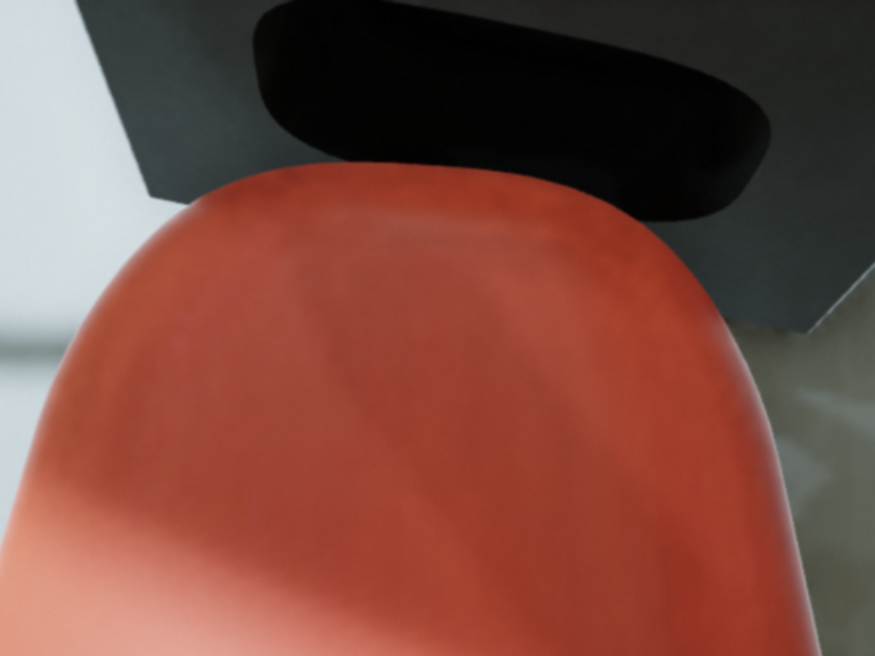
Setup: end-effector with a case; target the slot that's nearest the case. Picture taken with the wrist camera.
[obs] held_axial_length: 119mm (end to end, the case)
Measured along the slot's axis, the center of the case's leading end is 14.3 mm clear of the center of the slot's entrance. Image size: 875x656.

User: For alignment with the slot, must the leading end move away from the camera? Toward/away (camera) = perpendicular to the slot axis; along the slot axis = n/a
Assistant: yes

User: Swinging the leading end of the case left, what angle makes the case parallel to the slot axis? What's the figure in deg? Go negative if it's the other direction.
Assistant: -10

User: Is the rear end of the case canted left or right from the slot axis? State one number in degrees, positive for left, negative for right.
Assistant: -10

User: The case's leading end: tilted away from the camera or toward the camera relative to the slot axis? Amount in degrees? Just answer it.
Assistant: 0°

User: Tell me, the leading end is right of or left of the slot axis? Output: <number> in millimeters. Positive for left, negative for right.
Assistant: 4.0

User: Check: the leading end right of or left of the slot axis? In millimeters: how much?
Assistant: left, 4.0 mm

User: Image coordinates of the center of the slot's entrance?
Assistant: [503, 121]

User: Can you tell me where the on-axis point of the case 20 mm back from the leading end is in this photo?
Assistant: [408, 539]

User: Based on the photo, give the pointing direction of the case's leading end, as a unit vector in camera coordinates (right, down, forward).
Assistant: [0.02, -0.91, 0.42]
